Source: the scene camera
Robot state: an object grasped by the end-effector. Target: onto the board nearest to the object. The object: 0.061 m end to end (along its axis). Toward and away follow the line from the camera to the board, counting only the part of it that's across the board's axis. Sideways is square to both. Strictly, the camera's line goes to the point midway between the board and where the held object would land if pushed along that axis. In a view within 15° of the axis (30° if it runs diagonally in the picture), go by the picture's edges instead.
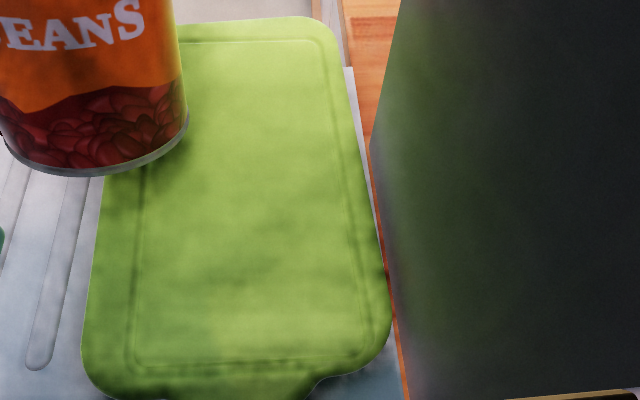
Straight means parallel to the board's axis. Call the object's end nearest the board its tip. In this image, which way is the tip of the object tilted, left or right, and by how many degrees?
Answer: Left, 12.2 degrees

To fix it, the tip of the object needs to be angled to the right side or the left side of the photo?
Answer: It needs to be angled to the right side.

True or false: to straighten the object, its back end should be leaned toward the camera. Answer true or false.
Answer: true

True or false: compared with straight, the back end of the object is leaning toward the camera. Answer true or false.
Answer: false

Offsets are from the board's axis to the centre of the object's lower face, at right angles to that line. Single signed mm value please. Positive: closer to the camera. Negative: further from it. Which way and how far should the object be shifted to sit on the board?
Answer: 23.3

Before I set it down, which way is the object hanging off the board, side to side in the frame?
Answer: Left
